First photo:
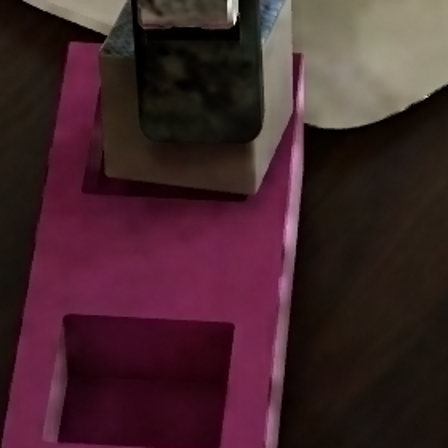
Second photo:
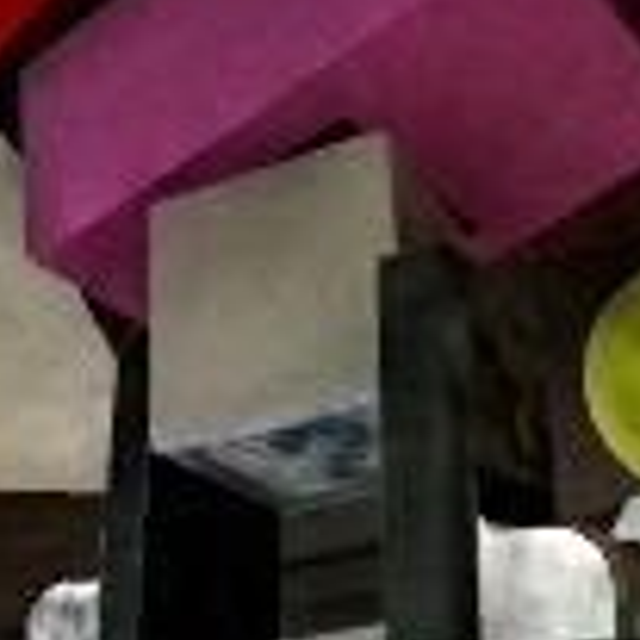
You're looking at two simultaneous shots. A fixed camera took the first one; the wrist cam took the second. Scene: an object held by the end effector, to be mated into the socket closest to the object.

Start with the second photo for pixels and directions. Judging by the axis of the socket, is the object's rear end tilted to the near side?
no

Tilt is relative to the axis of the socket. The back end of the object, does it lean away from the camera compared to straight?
Yes

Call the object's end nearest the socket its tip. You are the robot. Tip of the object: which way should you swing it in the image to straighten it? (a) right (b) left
b

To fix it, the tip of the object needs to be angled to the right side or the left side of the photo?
It needs to be angled to the left side.

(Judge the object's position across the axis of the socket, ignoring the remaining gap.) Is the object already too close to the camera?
Yes

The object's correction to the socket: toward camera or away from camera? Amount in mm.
Away from camera, 6.6 mm.

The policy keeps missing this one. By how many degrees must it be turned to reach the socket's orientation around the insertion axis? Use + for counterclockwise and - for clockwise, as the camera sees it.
10.0°

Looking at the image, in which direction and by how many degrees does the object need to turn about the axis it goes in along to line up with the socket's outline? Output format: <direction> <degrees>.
counterclockwise 10.0
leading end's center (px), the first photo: (200, 144)
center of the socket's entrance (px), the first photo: (172, 141)
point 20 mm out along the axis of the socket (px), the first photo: (169, 64)
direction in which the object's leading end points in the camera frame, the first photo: [0.03, 0.82, 0.57]
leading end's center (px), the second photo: (319, 225)
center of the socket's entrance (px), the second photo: (318, 239)
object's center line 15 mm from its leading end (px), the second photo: (333, 345)
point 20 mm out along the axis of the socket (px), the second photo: (357, 381)
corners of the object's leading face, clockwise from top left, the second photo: (147, 201), (381, 121), (475, 242), (270, 305)
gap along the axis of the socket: 3.1 mm
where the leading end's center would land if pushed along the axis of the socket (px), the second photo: (314, 204)
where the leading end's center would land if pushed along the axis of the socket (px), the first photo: (200, 156)
